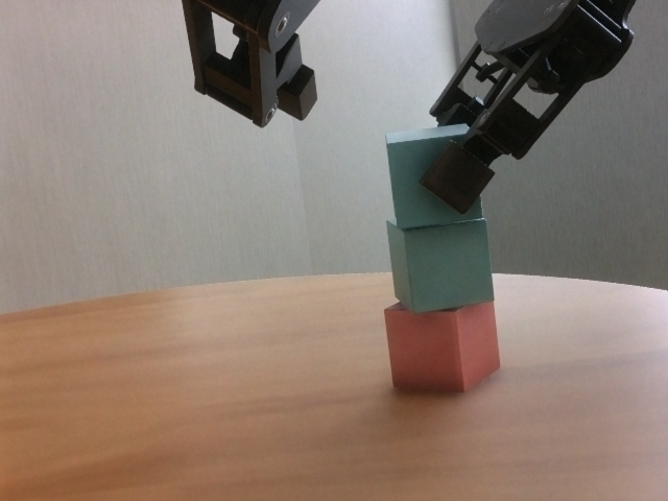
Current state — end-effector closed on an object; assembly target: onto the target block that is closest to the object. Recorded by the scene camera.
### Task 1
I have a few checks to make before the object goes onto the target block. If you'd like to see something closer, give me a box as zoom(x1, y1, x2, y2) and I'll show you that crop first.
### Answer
zoom(360, 90, 580, 310)
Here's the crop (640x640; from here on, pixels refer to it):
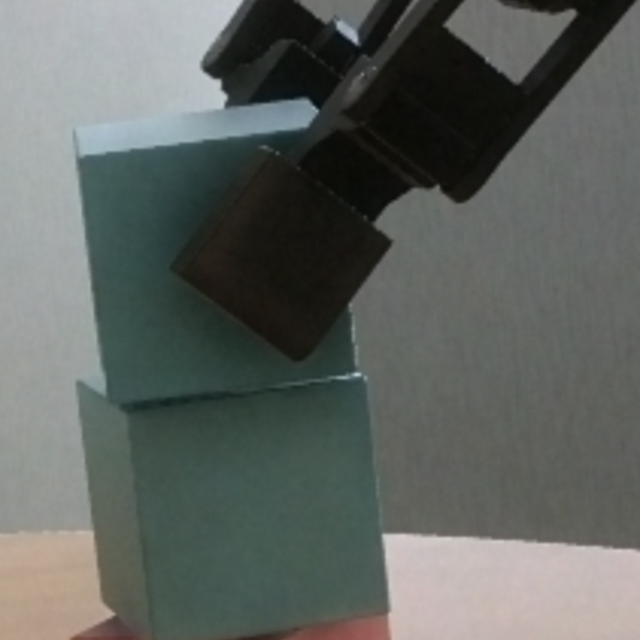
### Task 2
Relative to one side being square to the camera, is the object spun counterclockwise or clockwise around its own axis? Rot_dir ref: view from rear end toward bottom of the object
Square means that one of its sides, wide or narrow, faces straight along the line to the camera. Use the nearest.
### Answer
Counterclockwise
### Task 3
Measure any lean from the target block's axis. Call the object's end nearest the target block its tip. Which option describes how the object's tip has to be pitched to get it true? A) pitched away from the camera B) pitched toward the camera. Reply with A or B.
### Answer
B
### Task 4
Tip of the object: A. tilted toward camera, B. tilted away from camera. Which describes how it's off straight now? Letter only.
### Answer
B
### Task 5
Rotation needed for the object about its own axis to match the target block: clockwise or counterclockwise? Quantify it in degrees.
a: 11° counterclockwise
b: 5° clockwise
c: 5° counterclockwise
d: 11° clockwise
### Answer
a
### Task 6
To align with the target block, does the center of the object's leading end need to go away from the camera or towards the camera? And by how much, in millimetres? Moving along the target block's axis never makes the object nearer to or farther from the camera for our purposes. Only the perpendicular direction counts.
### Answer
Hard to tell from this view: somewhere between 1.0 mm towards and 10.0 mm away. I'd look again from closer, or from another side.
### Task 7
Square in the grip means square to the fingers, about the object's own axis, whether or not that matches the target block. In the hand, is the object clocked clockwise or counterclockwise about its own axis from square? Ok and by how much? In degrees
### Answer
10° clockwise
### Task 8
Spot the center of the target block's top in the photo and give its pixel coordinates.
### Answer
[216, 376]
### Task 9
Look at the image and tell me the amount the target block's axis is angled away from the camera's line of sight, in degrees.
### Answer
81
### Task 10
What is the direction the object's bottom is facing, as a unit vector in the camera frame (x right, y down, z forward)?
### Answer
[0.13, 0.97, 0.21]
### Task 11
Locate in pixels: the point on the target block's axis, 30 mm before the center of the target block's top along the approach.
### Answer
[188, 137]
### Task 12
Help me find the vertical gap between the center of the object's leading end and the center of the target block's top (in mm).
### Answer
1.7
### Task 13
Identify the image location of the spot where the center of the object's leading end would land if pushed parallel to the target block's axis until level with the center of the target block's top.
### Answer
[225, 381]
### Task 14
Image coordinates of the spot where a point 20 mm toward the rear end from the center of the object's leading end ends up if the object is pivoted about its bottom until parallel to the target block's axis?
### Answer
[206, 206]
